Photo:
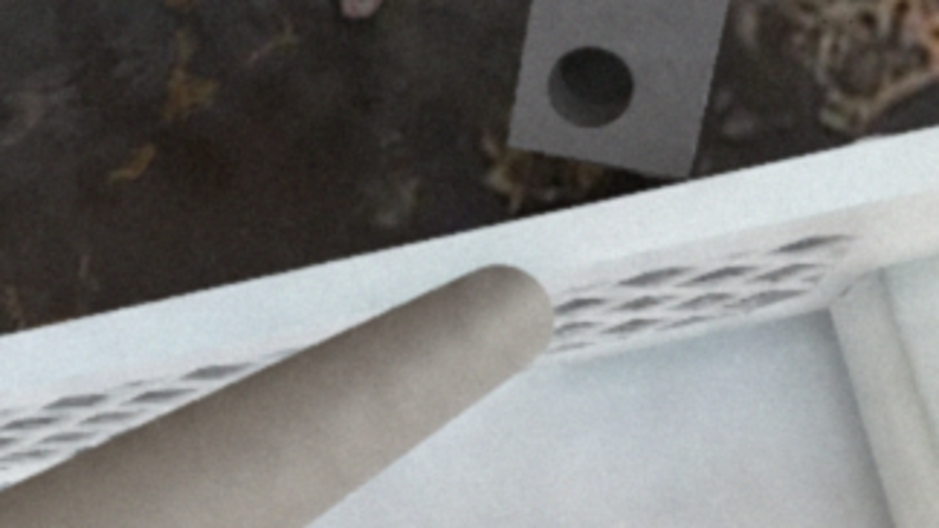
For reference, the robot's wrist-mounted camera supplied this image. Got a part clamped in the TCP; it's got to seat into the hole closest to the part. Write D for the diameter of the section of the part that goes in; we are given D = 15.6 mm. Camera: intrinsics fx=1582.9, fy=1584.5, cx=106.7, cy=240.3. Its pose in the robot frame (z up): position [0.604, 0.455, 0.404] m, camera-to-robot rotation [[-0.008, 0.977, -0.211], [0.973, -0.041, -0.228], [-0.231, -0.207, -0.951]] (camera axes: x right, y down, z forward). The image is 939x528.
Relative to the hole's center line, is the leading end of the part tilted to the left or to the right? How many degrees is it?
10.0° right

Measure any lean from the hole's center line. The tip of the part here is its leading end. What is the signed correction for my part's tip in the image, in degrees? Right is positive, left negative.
-10.0°

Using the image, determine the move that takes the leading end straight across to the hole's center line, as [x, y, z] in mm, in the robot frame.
[-2.9, -2.2, 1.3]

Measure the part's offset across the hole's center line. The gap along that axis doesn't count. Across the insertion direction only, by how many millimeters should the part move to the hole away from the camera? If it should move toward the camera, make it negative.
-1.9 mm

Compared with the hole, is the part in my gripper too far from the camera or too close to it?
It's too far from the camera.

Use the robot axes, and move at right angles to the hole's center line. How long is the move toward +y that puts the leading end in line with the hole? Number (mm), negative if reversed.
-2.2

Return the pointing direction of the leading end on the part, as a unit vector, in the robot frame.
[-0.30, 0.28, -0.91]

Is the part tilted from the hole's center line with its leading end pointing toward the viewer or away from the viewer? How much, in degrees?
9.2° away

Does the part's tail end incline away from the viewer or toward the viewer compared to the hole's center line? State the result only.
Toward
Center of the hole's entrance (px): [589, 87]
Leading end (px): [501, 317]
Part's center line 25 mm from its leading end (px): [450, 347]
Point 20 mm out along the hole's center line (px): [577, 112]
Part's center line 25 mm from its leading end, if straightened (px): [468, 387]
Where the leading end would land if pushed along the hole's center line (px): [600, 102]
